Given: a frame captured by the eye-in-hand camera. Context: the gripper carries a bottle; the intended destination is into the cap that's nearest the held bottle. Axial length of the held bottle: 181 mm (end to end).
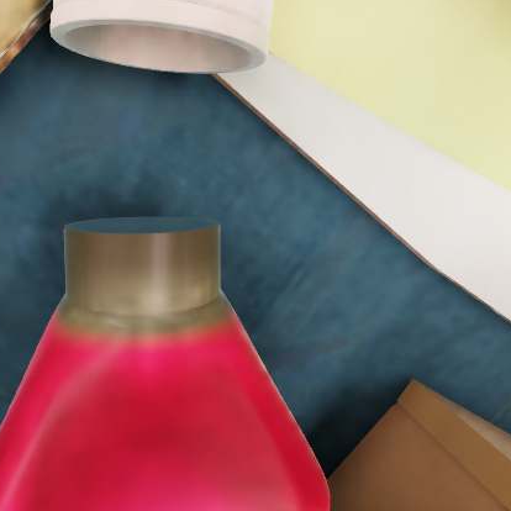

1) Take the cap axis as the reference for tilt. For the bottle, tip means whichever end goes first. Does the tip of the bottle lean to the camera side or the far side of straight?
It leans to the far side, by 10°.

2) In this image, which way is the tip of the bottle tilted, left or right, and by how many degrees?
Left, 7 degrees

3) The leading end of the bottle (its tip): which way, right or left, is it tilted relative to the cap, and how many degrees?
Left, 7°
